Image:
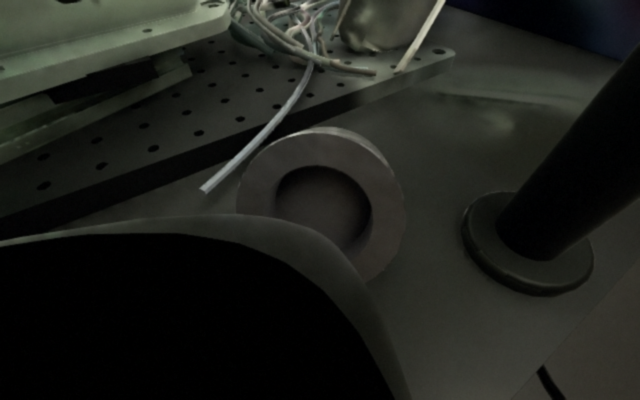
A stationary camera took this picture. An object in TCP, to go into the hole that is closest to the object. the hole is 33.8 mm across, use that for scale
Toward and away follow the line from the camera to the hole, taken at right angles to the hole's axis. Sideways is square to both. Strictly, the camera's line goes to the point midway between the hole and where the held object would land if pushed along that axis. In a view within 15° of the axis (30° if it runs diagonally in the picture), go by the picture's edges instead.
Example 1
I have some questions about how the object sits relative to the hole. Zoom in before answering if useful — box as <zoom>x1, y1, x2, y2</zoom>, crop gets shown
<zoom>210, 20, 560, 370</zoom>
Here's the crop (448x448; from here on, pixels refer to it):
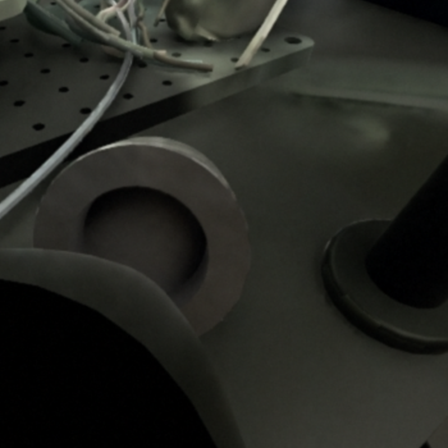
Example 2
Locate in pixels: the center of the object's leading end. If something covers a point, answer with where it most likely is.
(102, 343)
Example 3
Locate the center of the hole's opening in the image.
(136, 256)
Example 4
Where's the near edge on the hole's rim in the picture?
(162, 191)
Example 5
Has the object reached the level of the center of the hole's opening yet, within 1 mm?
No
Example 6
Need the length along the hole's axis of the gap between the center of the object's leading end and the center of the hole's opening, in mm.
34.6 mm
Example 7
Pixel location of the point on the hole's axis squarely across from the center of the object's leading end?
(102, 343)
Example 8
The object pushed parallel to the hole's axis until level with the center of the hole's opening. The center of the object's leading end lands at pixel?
(137, 256)
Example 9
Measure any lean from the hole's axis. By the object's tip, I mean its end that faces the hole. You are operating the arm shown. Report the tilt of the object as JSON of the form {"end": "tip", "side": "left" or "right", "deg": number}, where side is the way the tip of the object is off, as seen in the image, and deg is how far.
{"end": "tip", "side": "right", "deg": 6}
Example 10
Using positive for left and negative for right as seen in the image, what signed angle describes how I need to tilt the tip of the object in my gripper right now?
6°
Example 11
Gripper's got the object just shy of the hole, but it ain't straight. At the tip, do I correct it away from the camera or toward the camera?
Toward
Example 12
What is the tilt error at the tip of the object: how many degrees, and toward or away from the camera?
8° away from the camera
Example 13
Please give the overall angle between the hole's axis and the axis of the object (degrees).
11°
